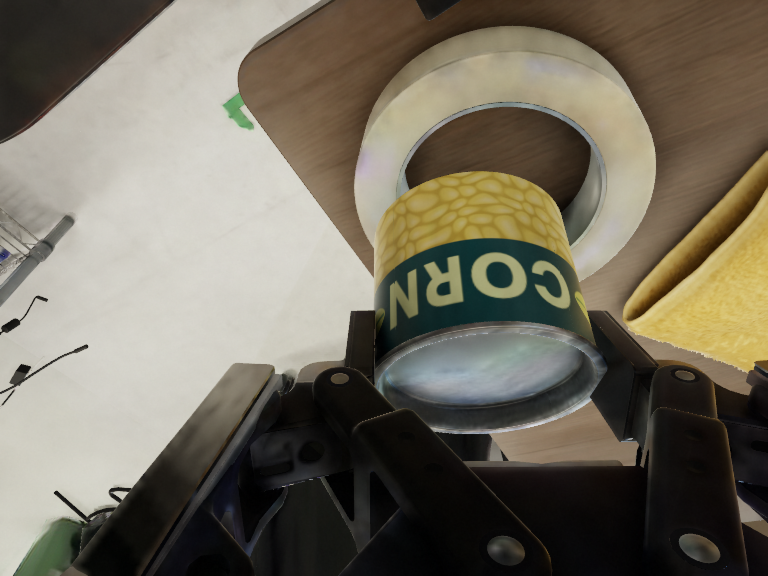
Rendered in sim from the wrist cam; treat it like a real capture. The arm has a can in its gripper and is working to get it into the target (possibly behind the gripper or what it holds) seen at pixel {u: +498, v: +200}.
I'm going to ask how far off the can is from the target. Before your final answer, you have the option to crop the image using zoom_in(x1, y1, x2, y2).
zoom_in(260, 0, 730, 470)
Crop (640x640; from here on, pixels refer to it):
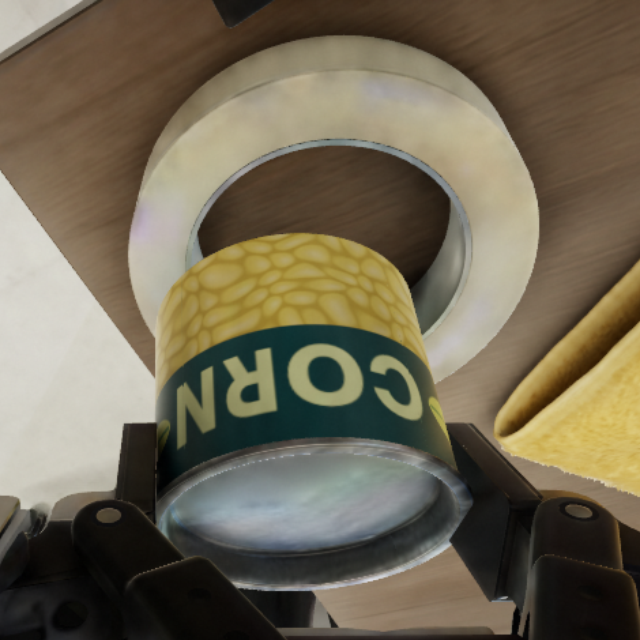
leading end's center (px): x=281, y=327
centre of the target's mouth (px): x=324, y=272
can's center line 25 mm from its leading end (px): x=291, y=408
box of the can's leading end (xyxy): [155, 231, 411, 401]
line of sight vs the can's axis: 49°
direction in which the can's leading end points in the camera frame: [0.00, -0.80, 0.59]
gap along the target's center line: 31.9 mm
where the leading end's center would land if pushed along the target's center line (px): x=280, y=259

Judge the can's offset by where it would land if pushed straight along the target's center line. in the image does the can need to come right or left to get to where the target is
right

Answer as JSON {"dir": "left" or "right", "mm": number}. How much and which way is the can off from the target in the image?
{"dir": "left", "mm": 12.0}

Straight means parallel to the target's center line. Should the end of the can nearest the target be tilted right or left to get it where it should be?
right

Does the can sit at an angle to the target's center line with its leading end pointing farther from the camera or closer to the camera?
closer

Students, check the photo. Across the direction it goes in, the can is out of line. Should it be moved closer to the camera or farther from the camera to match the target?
Farther
